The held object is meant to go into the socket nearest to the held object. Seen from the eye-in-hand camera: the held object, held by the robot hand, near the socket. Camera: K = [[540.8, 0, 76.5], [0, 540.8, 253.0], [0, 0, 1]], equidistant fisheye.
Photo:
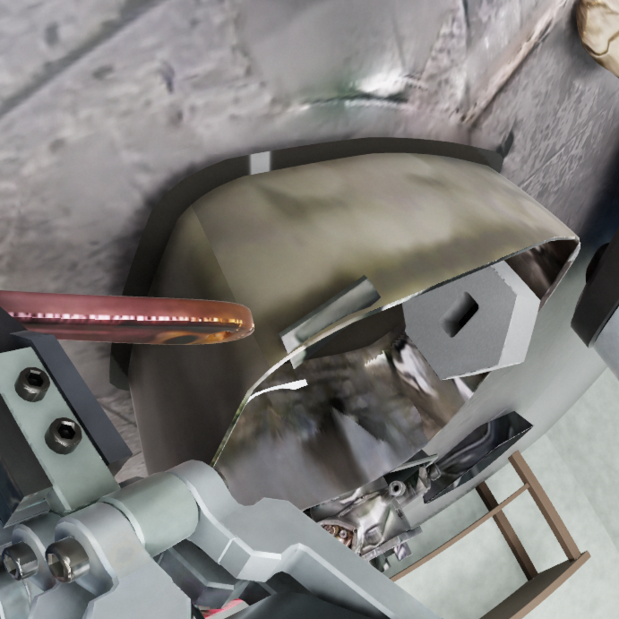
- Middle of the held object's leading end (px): (247, 324)
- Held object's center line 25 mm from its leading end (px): (182, 322)
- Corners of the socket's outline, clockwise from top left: (465, 289), (480, 307), (451, 339), (437, 321)
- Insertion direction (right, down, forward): [0.89, 0.12, 0.45]
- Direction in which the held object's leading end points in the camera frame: [0.89, 0.10, 0.45]
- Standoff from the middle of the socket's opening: 163.4 mm
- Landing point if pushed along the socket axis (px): (457, 333)
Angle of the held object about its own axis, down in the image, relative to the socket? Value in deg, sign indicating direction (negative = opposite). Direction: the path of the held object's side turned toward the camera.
22
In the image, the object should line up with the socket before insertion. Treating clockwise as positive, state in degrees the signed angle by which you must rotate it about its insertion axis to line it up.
-22°
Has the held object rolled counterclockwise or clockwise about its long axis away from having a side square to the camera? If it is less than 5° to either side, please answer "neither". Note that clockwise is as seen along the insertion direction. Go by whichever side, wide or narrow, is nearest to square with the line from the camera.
Counterclockwise
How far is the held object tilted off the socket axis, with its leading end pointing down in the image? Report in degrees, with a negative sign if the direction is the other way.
-1
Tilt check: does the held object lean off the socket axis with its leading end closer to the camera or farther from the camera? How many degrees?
0°
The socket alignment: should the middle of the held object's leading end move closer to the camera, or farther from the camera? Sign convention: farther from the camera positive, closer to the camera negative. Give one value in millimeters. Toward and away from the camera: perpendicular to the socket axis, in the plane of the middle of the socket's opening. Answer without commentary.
0.4
